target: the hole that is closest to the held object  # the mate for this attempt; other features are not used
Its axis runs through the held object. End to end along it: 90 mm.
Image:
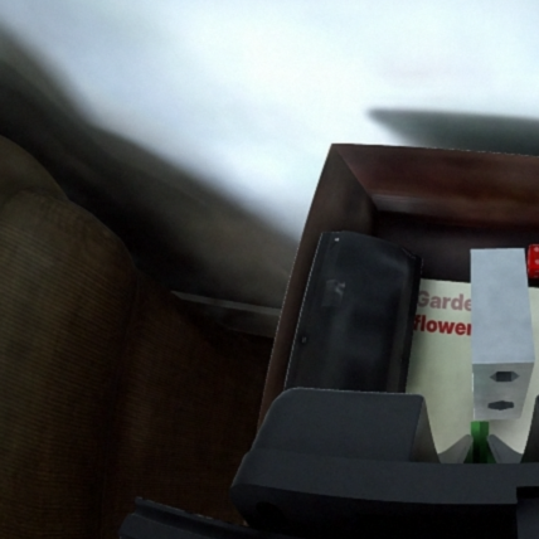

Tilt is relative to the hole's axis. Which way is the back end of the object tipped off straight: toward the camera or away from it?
The back end is tipped away from the camera.

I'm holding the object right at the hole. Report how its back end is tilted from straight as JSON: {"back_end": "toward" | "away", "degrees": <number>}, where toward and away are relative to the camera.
{"back_end": "away", "degrees": 10.7}

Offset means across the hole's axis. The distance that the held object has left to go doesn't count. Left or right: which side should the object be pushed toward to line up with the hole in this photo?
right

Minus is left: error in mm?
-8.2 mm
